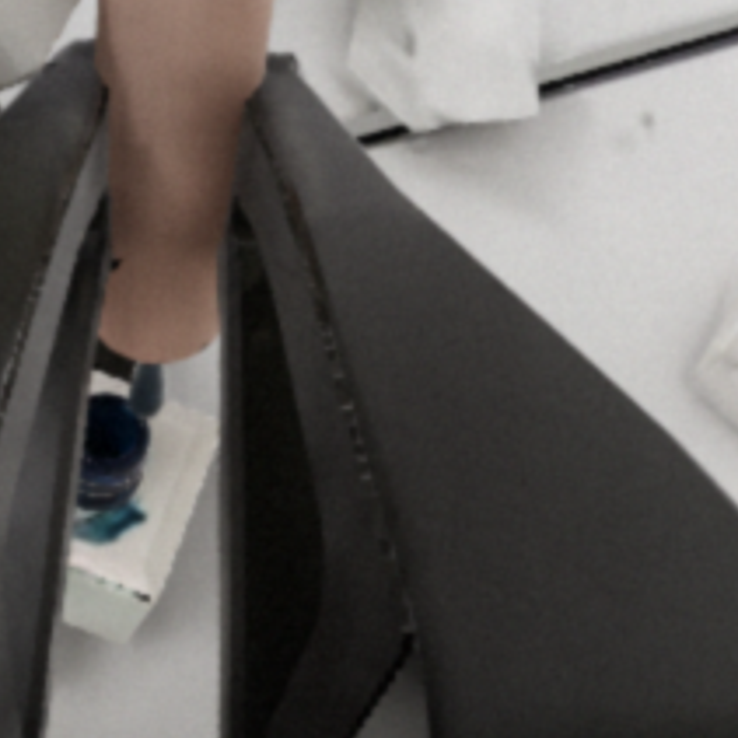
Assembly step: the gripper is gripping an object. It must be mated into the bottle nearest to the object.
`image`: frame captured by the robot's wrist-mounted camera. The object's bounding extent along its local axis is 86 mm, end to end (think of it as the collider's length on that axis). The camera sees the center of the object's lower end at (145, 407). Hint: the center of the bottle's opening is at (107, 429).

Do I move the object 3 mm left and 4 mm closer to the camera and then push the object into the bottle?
Not yet. Swing the object's back end 8° right, pivoting on its bottom. Then make that move, and slide it straight in.
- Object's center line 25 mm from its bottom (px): (156, 303)
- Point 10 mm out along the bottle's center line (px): (119, 397)
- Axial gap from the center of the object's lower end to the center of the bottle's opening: 2 mm
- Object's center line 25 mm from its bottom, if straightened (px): (185, 313)
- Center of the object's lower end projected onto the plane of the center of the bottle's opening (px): (143, 412)
